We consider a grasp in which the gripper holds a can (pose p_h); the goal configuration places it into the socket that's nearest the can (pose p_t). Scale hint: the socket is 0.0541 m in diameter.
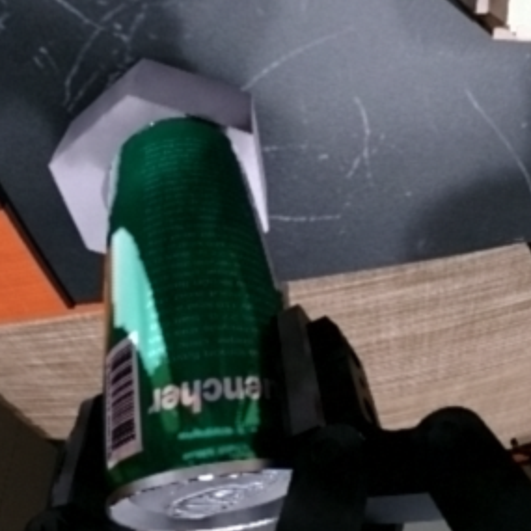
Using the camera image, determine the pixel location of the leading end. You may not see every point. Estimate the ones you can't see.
(176, 166)
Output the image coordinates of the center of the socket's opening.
(159, 198)
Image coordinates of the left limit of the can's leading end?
(118, 160)
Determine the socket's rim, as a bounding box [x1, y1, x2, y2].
[101, 148, 219, 241]
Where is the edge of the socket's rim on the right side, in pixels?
(218, 210)
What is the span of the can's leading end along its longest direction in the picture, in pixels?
116 px
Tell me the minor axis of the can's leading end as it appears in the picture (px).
95 px
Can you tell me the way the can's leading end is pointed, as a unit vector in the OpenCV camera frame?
[-0.13, -0.64, 0.76]
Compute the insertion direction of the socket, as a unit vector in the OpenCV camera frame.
[0.05, -0.64, 0.76]
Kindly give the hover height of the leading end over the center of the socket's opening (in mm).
8.8 mm
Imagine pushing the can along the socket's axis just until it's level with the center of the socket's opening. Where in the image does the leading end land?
(178, 154)
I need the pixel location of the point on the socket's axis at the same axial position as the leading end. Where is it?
(157, 211)
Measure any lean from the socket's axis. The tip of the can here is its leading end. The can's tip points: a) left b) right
a
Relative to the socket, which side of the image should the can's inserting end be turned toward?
Right
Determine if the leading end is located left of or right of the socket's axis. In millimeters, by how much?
right, 4.0 mm
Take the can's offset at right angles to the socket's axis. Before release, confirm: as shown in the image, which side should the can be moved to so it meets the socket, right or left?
Left
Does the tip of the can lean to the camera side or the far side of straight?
It leans to the far side, by 3°.
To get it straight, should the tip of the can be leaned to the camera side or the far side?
Lean it 3° to the camera side.
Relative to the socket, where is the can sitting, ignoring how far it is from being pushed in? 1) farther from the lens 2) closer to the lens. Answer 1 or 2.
2
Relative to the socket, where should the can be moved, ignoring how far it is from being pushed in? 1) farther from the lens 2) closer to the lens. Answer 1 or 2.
1
